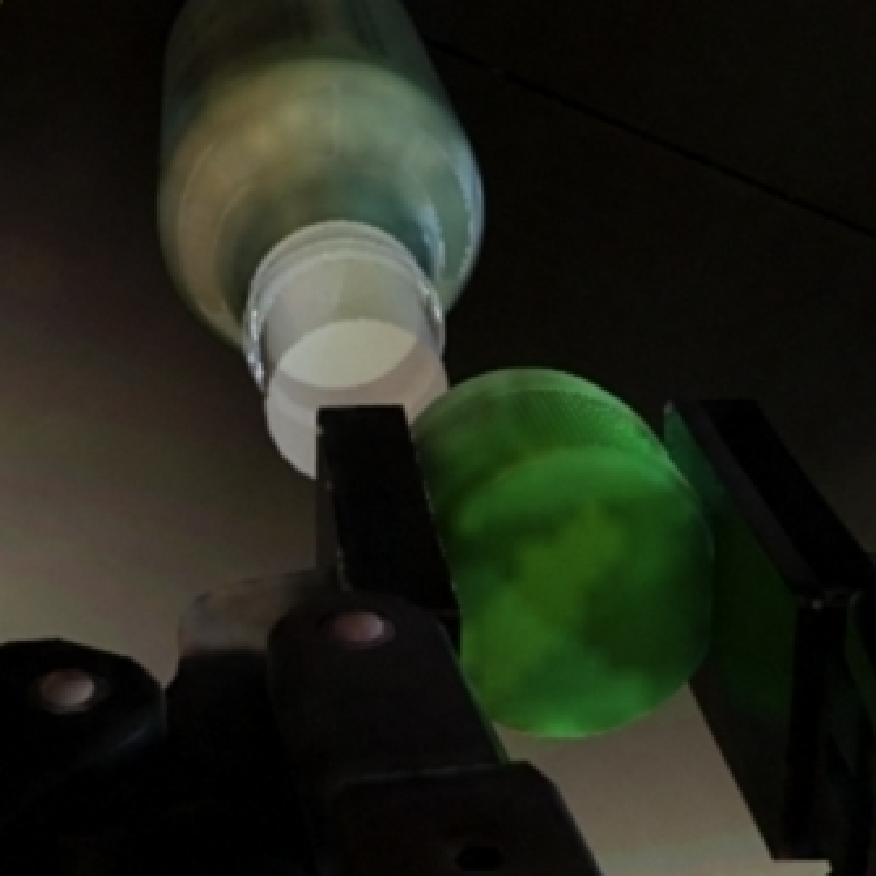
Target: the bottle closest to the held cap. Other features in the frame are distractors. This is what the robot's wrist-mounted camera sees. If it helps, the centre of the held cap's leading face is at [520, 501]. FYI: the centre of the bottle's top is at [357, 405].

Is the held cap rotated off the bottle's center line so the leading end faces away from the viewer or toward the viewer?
away

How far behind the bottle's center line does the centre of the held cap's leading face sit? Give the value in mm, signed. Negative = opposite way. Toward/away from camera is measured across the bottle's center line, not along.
-7.1

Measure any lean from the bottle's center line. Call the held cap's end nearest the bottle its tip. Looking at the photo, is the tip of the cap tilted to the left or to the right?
To the left.
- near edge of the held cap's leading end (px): [487, 371]
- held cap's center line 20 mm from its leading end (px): [563, 584]
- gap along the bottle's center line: 45.6 mm
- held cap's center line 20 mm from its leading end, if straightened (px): [558, 612]
